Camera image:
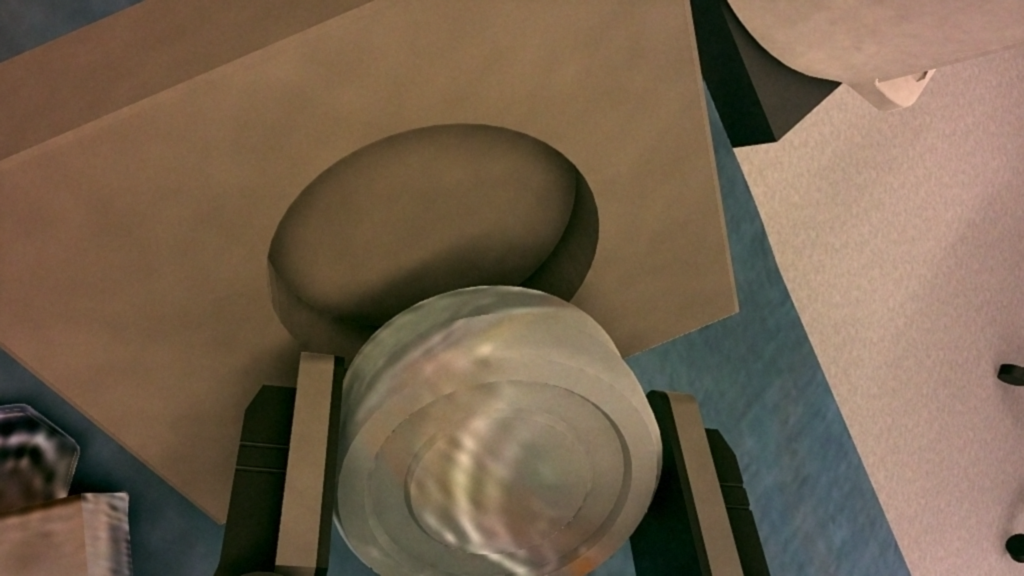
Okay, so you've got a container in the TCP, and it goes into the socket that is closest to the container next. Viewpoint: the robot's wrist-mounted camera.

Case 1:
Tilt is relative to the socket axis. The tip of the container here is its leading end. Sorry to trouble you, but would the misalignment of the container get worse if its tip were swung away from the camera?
Yes
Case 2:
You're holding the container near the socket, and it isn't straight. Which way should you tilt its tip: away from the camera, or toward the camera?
toward
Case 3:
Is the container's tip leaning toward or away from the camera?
It's leaning away from the camera.
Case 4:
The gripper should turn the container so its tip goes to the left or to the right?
So the tip goes to the left.
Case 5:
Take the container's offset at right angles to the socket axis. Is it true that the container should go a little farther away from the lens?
No
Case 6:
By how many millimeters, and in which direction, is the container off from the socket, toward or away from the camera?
21.8 mm away from the camera
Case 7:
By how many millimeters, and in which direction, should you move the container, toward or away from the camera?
21.8 mm toward the camera
